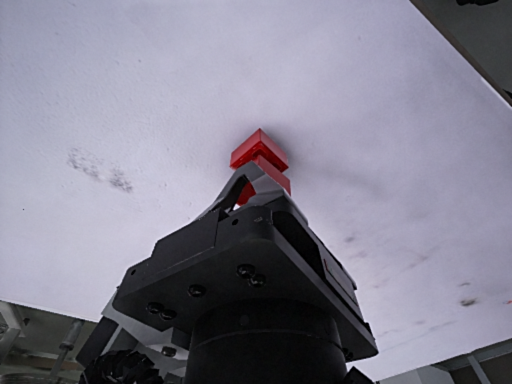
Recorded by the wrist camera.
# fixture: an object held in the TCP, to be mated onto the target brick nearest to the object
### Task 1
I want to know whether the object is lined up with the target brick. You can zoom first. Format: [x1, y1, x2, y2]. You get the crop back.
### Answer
[200, 130, 300, 230]
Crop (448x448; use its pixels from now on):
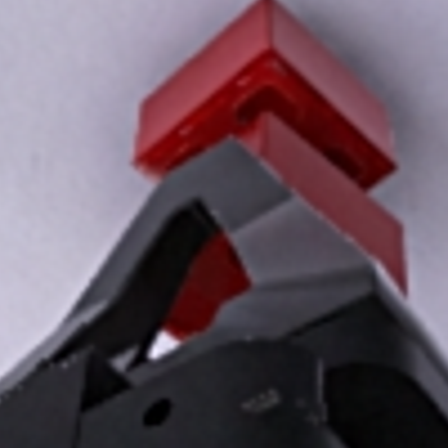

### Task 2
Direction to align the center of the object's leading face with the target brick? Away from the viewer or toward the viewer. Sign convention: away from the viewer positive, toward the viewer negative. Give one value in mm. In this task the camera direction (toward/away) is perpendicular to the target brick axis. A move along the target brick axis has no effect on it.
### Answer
-7

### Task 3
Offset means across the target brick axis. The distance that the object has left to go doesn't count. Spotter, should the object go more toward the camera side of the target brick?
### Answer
Yes

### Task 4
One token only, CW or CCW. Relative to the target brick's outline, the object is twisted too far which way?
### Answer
CCW

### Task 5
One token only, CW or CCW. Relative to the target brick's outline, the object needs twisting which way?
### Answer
CW
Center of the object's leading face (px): (269, 223)
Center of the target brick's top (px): (265, 173)
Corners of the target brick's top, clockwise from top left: (140, 170), (269, 60), (390, 175), (261, 270)
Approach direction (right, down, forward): [0.00, -0.63, 0.78]
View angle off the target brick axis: 33.8°
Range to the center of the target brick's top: 18.4 cm
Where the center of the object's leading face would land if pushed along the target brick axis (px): (269, 207)
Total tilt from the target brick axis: 4.6°
